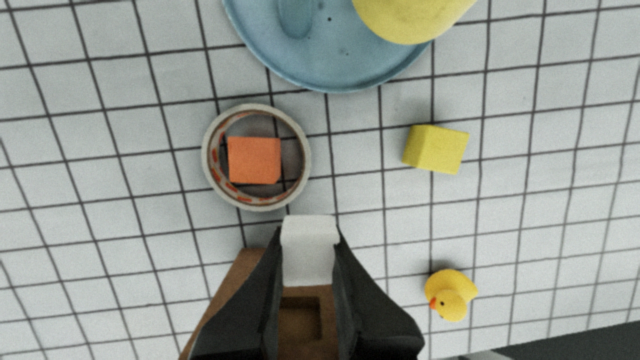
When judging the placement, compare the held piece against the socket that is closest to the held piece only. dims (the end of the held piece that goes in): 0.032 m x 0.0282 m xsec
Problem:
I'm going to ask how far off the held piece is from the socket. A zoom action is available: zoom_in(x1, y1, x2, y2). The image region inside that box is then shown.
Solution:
zoom_in(200, 140, 420, 360)
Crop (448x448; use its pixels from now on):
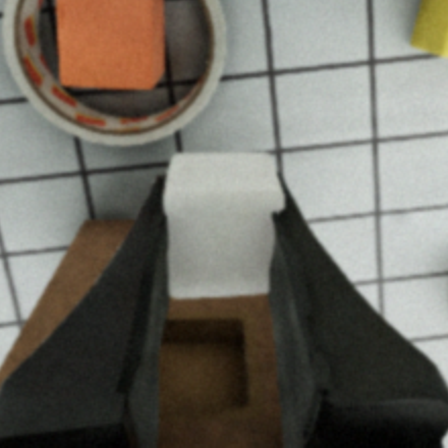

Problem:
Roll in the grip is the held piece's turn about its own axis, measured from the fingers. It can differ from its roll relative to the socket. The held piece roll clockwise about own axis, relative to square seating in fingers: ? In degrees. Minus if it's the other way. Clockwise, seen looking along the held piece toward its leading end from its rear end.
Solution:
-1

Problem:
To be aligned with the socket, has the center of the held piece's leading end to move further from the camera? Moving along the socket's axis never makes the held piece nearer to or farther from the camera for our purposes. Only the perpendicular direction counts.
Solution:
No

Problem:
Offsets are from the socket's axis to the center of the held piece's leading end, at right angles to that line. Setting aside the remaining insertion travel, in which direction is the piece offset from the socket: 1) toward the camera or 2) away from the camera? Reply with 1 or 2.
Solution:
2

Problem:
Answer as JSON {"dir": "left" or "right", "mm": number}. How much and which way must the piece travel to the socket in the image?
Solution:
{"dir": "left", "mm": 11.6}

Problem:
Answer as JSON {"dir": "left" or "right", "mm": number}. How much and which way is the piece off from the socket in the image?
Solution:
{"dir": "right", "mm": 11.6}

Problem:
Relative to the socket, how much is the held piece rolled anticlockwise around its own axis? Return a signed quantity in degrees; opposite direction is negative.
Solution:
1

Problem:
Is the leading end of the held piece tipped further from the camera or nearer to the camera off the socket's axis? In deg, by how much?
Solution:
Further, 4 degrees

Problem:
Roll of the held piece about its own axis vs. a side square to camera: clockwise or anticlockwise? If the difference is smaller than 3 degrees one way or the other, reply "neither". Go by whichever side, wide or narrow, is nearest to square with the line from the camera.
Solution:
neither
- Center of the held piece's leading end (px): (223, 266)
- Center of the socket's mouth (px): (186, 358)
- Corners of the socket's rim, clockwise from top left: (134, 320), (244, 316), (250, 408), (111, 414)
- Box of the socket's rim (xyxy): [111, 316, 250, 414]
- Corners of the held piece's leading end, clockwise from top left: (176, 240), (268, 236), (279, 297), (168, 302)
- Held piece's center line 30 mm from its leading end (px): (222, 179)
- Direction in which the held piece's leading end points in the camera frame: [-0.01, 0.96, 0.28]
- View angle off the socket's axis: 45 degrees
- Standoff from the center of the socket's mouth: 28.3 mm
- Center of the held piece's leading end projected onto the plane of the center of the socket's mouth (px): (223, 343)
